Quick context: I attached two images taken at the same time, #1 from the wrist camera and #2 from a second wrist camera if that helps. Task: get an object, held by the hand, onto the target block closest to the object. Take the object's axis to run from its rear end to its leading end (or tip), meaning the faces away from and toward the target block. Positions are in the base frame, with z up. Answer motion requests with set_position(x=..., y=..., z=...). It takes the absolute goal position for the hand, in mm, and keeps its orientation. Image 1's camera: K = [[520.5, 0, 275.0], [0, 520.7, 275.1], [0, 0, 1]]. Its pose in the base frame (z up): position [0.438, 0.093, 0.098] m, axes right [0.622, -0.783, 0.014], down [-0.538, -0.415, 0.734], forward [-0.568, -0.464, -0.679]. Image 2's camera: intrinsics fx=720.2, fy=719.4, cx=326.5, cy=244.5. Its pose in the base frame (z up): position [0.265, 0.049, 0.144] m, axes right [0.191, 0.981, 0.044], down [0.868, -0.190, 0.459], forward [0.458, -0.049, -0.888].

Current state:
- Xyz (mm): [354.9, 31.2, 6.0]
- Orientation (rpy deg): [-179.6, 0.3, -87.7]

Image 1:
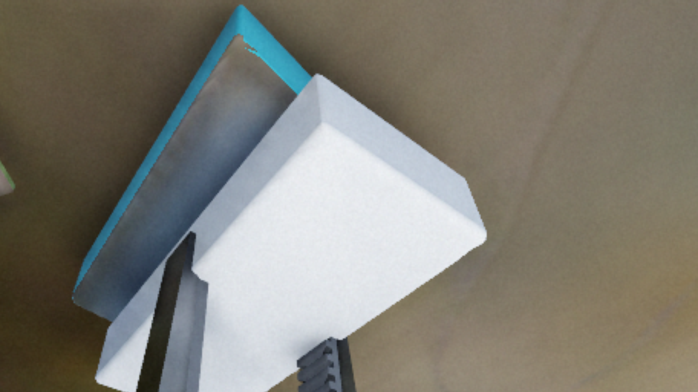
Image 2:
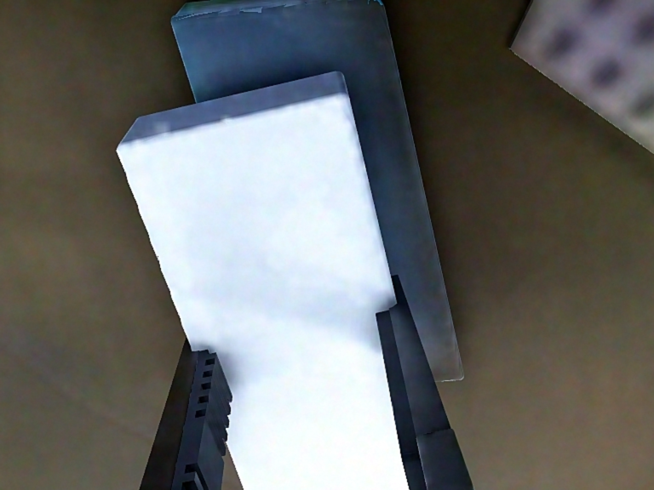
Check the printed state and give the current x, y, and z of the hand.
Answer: [354.9, 31.2, 6.0]
